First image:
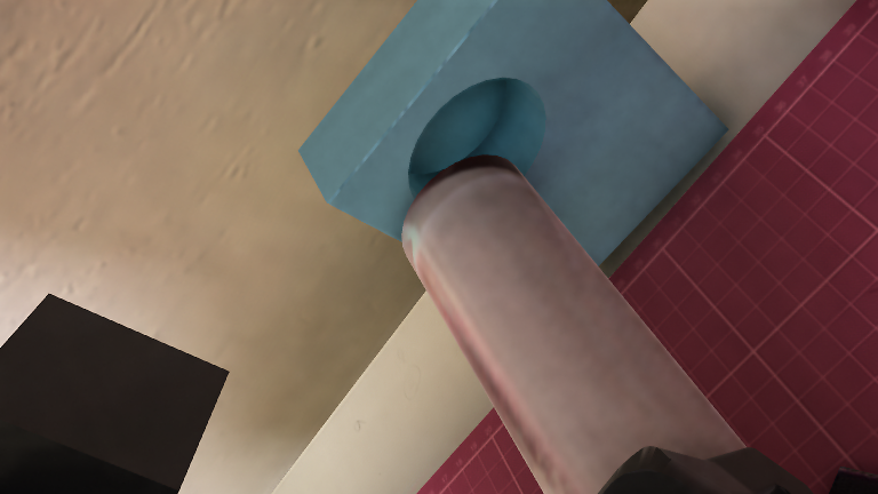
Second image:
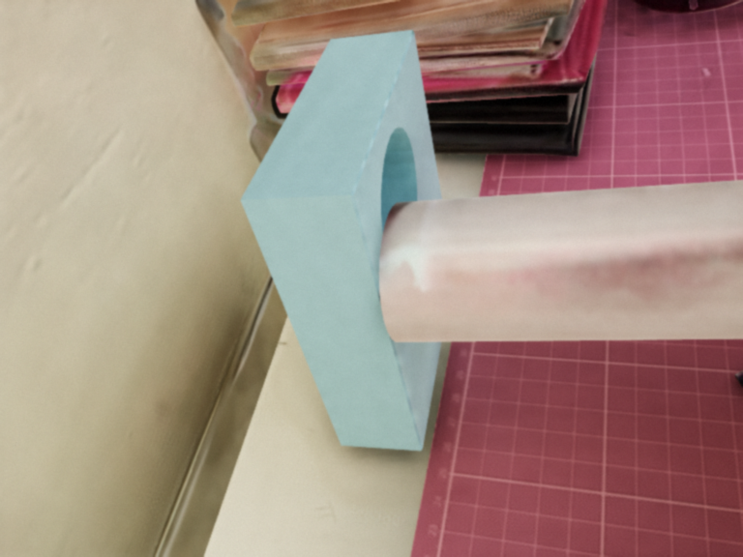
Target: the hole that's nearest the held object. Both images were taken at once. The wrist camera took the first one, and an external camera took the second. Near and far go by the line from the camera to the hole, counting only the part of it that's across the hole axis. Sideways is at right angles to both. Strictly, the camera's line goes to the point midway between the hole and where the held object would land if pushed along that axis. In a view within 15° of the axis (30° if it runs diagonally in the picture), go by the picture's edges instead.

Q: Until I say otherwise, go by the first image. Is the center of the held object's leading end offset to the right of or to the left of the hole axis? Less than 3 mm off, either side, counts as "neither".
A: Left
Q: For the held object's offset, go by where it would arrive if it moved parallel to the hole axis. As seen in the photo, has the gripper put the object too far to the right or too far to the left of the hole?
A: It has put it too far to the left.
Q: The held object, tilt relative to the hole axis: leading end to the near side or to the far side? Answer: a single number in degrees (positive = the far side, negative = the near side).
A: 2
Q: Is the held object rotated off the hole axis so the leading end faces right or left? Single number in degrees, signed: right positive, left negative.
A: 1
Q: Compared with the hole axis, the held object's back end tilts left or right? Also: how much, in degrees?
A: 1° left
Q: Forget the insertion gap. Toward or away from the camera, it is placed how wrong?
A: Too far away from the camera
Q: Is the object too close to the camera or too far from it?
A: Too far
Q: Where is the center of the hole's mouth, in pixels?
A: (478, 151)
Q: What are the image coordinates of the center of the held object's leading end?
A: (463, 215)
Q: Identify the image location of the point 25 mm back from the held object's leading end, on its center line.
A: (497, 263)
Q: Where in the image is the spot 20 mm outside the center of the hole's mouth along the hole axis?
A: (509, 188)
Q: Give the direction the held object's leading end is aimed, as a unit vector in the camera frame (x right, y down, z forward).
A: [-0.36, -0.58, 0.73]
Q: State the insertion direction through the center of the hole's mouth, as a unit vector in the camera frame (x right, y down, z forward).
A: [-0.40, -0.59, 0.70]
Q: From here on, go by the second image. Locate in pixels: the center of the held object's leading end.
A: (400, 271)
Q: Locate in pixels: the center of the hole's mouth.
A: (401, 201)
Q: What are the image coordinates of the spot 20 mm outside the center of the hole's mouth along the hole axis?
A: (466, 198)
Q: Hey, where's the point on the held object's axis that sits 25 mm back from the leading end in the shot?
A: (484, 267)
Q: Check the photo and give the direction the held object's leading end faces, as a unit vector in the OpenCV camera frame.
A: [-0.95, 0.03, 0.32]
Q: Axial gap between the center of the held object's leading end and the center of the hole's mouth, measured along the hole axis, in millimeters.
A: 1 mm
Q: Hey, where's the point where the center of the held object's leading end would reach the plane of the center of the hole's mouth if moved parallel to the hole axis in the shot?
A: (396, 271)
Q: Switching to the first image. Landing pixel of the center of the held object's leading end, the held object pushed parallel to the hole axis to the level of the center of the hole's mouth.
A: (462, 213)
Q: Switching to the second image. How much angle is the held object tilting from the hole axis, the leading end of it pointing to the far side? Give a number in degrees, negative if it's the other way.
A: 2
